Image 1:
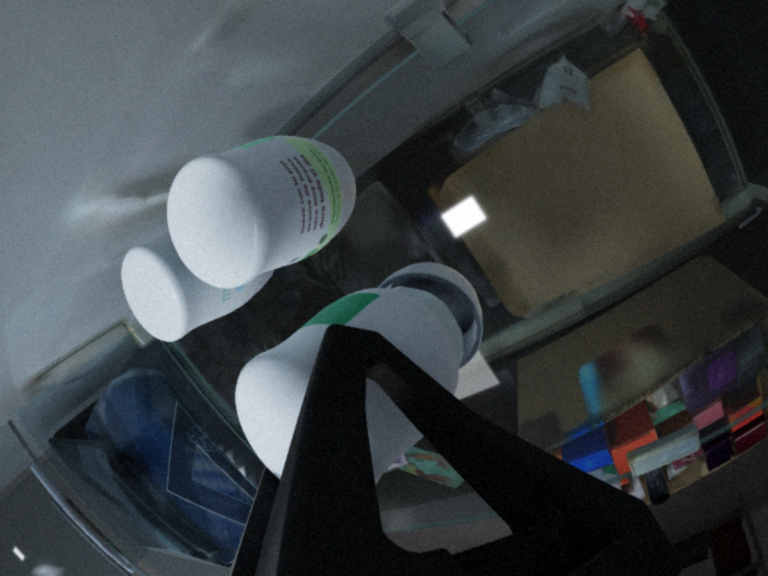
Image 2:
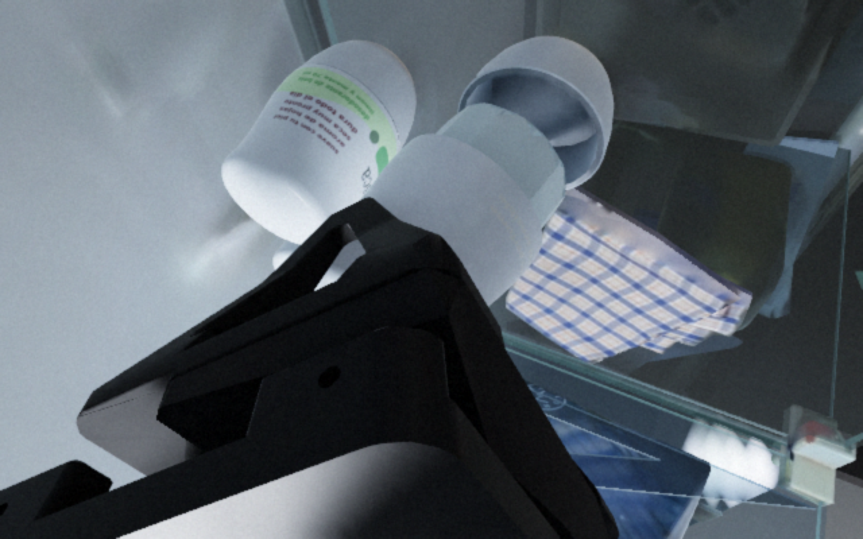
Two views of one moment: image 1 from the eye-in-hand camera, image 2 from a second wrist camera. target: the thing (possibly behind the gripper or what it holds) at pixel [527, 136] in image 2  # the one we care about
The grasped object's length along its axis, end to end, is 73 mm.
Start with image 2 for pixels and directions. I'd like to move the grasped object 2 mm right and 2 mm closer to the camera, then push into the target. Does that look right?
No. Swing the grasped object's back end 11° right and 7° closer to the camera, pivoting on its leading end. Then make that move, and push it straight in.
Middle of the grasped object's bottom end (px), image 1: (409, 340)
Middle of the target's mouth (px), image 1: (421, 328)
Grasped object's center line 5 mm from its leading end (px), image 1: (404, 345)
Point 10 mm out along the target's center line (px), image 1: (416, 340)
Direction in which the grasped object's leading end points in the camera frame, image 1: [0.46, -0.23, 0.86]
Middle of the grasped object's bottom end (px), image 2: (506, 161)
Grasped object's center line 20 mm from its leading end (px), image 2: (471, 201)
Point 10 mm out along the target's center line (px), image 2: (516, 155)
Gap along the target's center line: 13 mm
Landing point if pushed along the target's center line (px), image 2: (520, 137)
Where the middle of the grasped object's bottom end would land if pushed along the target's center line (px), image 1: (416, 325)
